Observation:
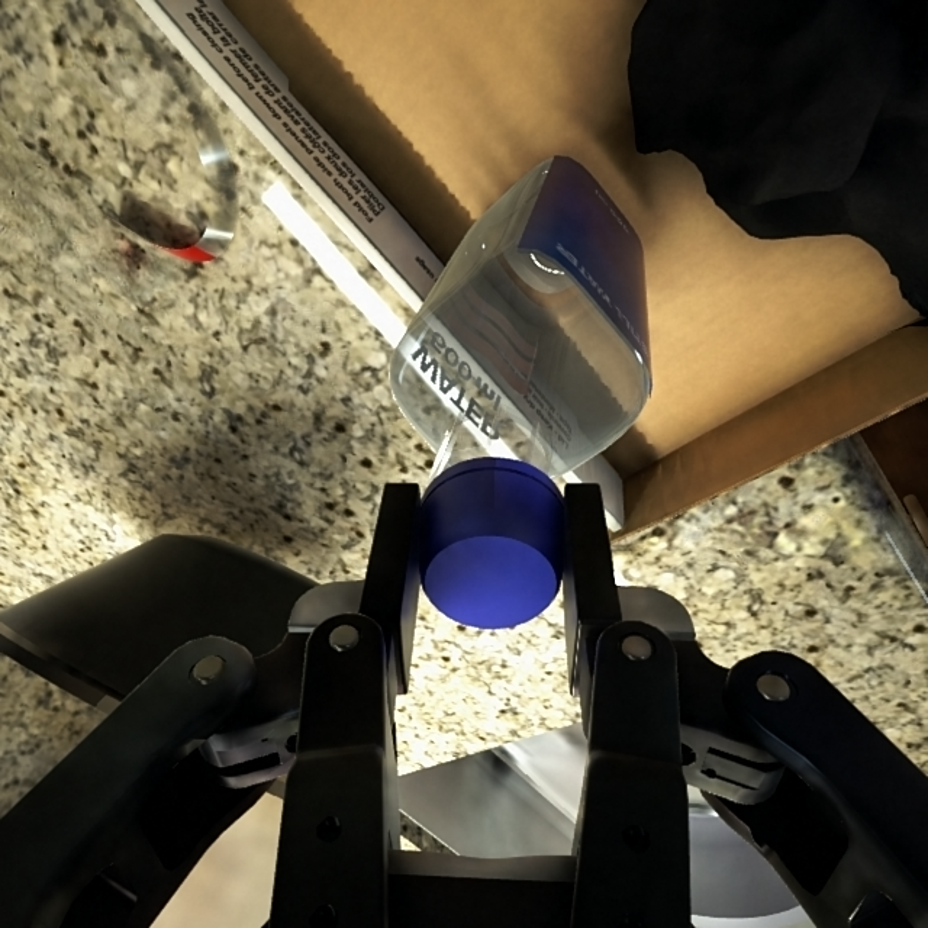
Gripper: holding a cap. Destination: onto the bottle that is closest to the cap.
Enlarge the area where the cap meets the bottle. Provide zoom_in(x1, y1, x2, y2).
zoom_in(380, 400, 610, 630)
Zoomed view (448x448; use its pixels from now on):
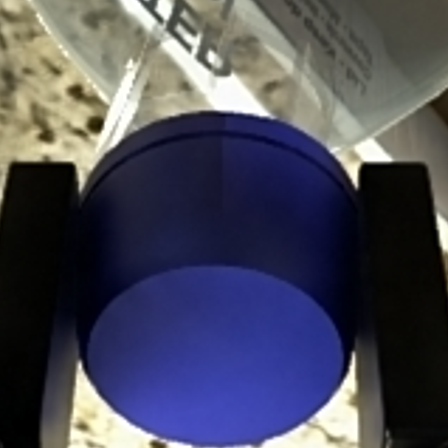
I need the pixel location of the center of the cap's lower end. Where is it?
(218, 221)
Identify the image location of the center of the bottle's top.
(203, 182)
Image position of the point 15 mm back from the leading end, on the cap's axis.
(215, 315)
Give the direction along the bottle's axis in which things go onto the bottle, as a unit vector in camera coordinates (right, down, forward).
[0.19, -0.58, 0.79]
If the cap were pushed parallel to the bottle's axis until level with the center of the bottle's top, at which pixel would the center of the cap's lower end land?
(224, 197)
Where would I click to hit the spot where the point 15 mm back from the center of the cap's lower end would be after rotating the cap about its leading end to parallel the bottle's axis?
(195, 315)
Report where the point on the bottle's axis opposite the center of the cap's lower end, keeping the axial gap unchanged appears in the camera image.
(196, 206)
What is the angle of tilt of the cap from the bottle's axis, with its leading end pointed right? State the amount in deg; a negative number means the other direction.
-7.5
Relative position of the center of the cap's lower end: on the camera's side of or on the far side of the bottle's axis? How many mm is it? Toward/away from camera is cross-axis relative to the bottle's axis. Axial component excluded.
1.4 mm to the far side
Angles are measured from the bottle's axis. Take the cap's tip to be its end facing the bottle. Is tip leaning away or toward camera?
away
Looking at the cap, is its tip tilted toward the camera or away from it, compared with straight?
away
